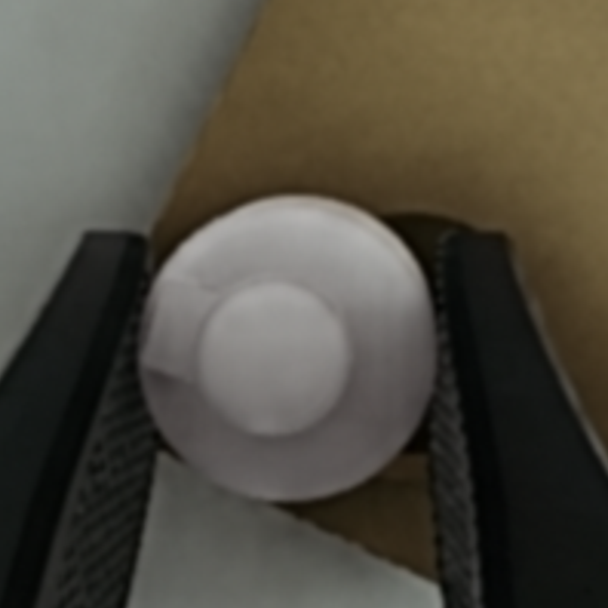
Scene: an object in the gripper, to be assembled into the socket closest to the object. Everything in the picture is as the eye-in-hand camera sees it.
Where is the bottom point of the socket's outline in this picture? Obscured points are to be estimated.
(411, 480)
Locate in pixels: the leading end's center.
(299, 331)
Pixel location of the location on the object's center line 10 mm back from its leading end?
(291, 346)
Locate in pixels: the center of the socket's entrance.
(411, 346)
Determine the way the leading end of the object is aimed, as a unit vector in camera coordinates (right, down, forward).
[-0.03, 0.00, 1.00]
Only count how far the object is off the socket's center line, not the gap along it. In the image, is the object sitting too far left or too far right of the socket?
Left
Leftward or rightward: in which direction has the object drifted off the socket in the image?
Leftward
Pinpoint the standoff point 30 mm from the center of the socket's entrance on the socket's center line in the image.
(409, 405)
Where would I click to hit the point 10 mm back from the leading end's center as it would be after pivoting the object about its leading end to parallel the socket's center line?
(290, 348)
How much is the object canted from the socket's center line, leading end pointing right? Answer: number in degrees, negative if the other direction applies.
0
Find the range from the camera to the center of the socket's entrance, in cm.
15.1 cm
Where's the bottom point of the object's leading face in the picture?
(299, 466)
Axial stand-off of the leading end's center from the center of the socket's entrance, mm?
Hard to tell when looking along the axis: probably 5 to 21 mm. A look from the side would help.
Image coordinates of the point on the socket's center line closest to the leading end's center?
(410, 362)
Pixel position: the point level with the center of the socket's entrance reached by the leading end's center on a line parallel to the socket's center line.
(307, 316)
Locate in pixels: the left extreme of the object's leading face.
(162, 331)
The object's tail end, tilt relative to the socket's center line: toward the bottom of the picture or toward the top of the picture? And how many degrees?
up, 1°
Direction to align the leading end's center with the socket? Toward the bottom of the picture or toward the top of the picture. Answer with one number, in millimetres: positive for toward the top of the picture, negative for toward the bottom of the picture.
-3.0
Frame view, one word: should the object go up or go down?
down
